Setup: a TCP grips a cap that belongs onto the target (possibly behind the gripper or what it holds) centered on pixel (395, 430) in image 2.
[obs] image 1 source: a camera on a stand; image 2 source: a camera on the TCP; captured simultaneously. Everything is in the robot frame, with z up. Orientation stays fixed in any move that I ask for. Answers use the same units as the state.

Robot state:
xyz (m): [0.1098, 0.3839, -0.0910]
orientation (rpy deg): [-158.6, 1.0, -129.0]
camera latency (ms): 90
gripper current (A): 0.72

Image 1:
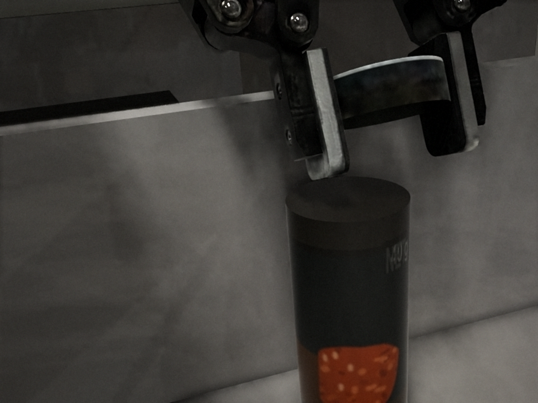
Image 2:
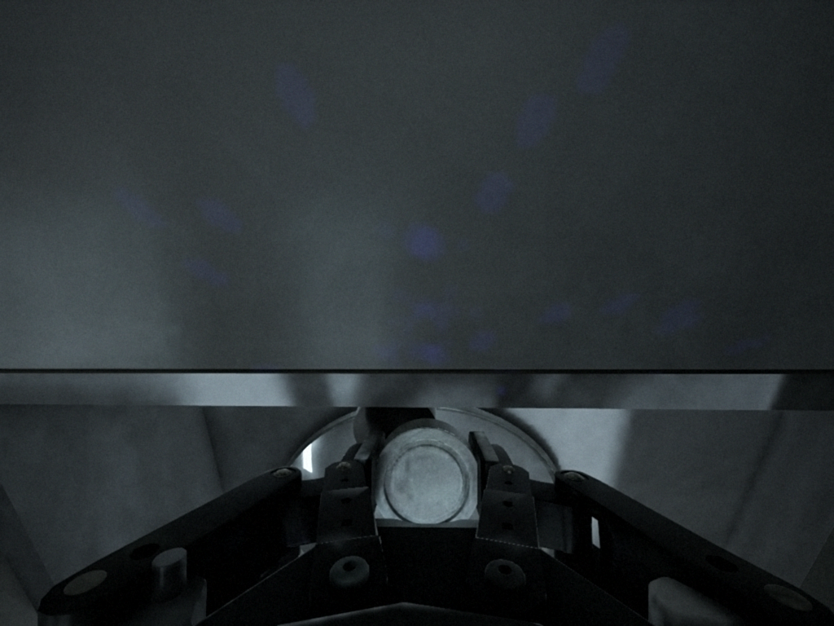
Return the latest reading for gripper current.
0.72 A
